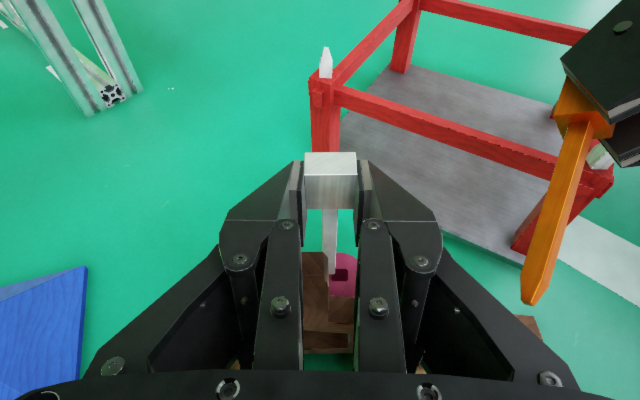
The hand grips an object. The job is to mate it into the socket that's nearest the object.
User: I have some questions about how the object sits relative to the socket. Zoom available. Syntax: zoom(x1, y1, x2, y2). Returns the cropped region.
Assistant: zoom(280, 210, 380, 310)
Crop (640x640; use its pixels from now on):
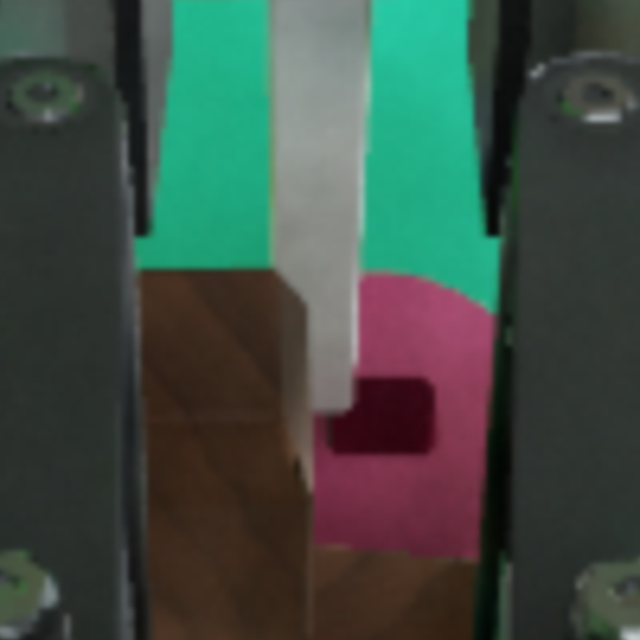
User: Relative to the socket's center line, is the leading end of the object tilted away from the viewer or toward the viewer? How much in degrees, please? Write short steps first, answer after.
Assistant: Leading end at (312, 400)
50 mm back along its center line: (317, 61)
If it were straight, that would be at (322, 78)
The difference has a component of 16.5 px away from the viewer
At about 11.68 px/mm, that's 16.5 / 11.68 = 1.4 mm
Its top leans asin(1.4 / 50) = 2° that way, so its leading end points toward the viewer
=> 2 deg toward
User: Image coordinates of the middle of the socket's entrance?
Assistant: (380, 415)
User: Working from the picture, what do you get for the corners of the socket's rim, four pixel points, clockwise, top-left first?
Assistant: (323, 376), (434, 375), (438, 455), (326, 456)
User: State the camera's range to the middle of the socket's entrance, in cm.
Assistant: 20.7 cm
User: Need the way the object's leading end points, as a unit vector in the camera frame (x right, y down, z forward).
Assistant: [0.01, 0.64, 0.77]
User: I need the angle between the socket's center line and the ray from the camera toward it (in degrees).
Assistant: 26
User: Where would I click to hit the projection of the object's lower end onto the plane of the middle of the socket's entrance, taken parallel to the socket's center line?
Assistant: (312, 412)
